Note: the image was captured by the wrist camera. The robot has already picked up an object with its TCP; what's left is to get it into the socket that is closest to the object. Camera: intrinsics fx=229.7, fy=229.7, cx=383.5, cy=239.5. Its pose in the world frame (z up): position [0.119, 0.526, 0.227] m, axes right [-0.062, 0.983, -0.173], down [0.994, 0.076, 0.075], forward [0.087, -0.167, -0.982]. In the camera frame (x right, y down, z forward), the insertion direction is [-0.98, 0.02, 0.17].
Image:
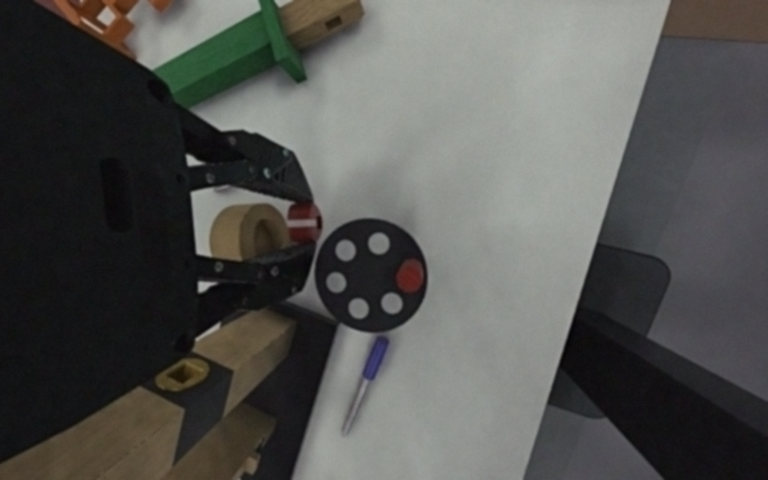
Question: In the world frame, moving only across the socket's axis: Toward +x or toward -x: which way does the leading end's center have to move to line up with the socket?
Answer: +x

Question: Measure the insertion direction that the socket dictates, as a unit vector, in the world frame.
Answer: [0.10, -1.00, 0.00]

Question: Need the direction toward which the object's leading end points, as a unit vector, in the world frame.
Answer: [0.10, -0.99, 0.12]

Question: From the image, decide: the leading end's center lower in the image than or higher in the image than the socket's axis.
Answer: higher

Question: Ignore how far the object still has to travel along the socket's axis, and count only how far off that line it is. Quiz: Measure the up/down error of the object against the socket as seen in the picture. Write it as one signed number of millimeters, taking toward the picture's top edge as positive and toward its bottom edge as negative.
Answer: +13.9 mm

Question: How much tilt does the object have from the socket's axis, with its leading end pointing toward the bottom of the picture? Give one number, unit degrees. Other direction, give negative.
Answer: 0.3

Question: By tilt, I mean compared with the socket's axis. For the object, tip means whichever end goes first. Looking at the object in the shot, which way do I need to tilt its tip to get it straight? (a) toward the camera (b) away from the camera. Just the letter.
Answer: b

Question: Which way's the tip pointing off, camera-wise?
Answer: Toward the camera.
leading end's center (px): [295, 223]
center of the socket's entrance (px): [268, 240]
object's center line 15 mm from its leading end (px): [312, 222]
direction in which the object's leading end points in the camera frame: [-1.00, 0.03, 0.06]
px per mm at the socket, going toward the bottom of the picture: 1.2
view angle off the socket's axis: 53.3°
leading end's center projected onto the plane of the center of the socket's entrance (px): [266, 224]
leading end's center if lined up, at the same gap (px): [297, 239]
